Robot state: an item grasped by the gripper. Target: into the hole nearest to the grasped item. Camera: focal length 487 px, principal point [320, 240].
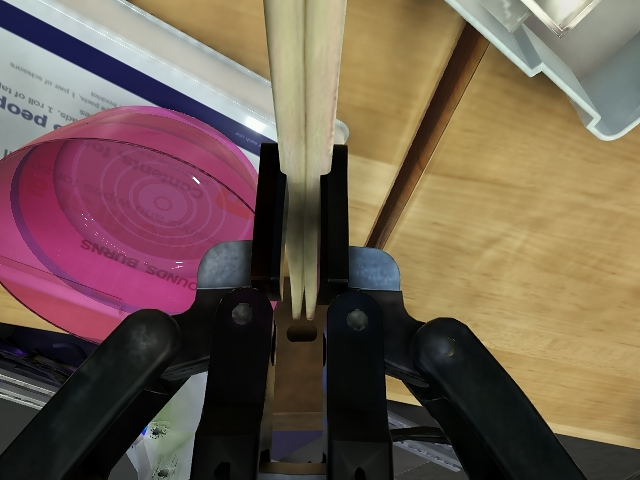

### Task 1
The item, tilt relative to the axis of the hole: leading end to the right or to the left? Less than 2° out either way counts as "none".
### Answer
Left
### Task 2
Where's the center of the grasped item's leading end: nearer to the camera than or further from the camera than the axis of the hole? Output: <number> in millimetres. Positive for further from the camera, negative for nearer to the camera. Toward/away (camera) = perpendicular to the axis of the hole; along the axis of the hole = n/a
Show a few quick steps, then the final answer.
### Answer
Leading end at [303, 317], hole at [301, 333]
Gap along the axis ≈ 1.6 mm
Pushed straight in, it lands at [303, 318]
Its miss has a component of 14.2 px further from the camera
Scale that way ≈ 1.88 px/mm
Offset = 14.2 / 1.88 = 7.6 mm
=> 7.6
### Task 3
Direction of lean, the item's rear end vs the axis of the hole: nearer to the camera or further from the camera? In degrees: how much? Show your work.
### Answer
If it were straight, the item would be seen about 24° from end-on
It's seen about 15° from end-on
Its rear end leans 24 - 15 = 9° nearer to the camera, so its leading end points further from the camera
=> 9° nearer
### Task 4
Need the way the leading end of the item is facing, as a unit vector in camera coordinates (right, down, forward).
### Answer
[-0.04, 0.41, 0.91]
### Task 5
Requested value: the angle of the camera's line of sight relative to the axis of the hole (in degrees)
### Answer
23
